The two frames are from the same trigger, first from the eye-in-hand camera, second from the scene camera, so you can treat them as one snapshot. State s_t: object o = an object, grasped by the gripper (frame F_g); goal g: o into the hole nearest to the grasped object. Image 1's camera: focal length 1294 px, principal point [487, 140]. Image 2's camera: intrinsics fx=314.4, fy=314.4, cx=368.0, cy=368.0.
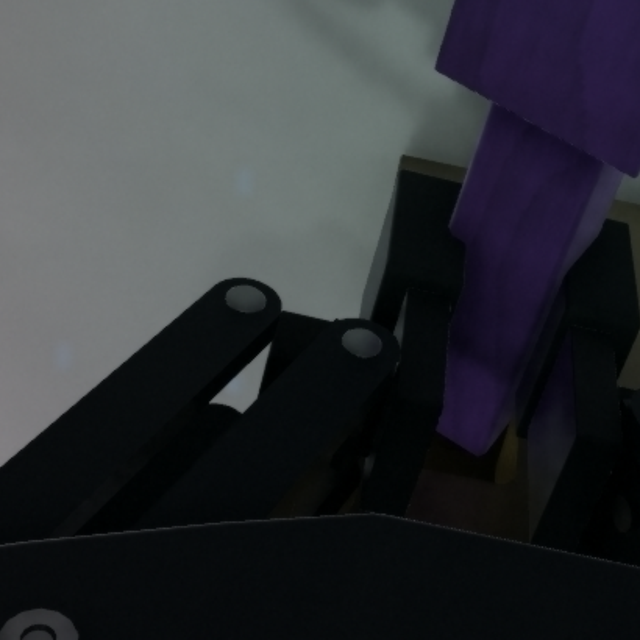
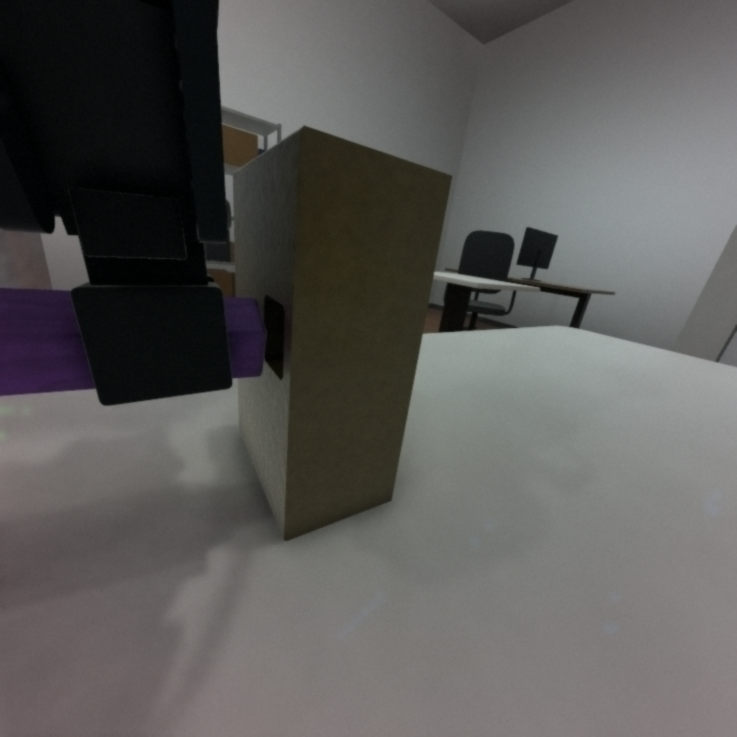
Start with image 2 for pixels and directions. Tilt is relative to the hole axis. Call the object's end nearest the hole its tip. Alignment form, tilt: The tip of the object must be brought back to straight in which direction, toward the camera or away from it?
The tip must be brought back 4° away from the camera.
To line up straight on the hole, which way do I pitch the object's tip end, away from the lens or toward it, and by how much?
Away from the lens, 4°
